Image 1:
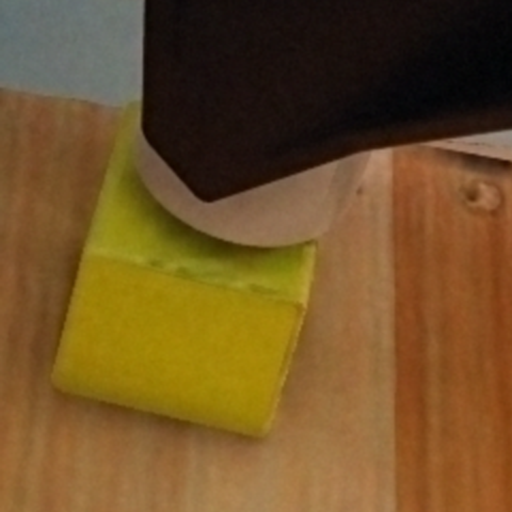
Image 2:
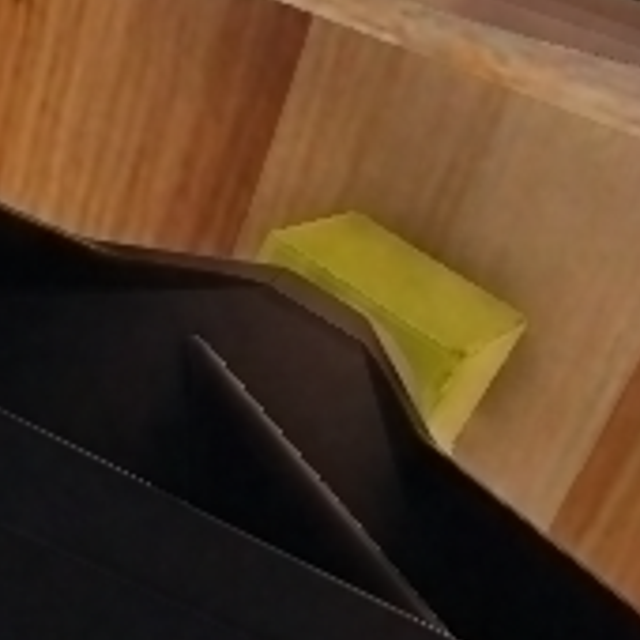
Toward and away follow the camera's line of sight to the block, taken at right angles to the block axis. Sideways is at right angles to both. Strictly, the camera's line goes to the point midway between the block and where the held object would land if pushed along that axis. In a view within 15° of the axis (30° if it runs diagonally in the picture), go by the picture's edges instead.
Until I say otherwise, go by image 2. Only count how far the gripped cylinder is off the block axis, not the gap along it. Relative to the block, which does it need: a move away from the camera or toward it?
away
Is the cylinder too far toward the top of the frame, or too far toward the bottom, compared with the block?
Too far toward the bottom
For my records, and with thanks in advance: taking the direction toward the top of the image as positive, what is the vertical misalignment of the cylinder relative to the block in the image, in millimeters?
-1.7 mm
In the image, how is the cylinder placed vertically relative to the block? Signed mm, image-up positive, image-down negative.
-1.7 mm
